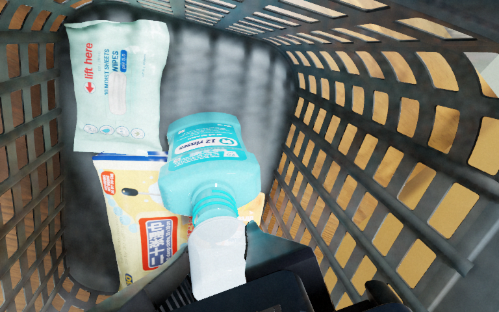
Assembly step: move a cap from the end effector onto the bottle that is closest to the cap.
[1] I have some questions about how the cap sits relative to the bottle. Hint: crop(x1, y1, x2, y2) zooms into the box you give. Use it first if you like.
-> crop(130, 160, 280, 310)
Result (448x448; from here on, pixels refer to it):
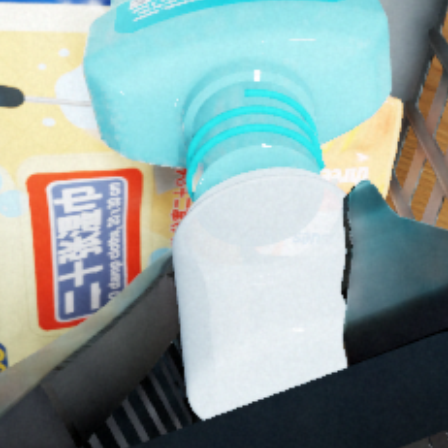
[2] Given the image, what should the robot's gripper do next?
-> Tilt the cap's rear end 2.2 degrees left and 12.6 degrees towards the camera, pivoting on its leading end. Shift the cap 3 mm away from the camera. Then slide it straight on.
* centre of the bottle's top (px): [260, 200]
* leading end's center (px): [263, 219]
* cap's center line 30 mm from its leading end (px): [291, 374]
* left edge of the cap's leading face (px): [183, 235]
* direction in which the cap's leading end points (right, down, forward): [-0.24, -0.62, 0.75]
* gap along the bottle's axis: 8 mm
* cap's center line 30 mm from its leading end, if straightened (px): [281, 352]
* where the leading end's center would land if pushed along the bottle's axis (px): [259, 189]
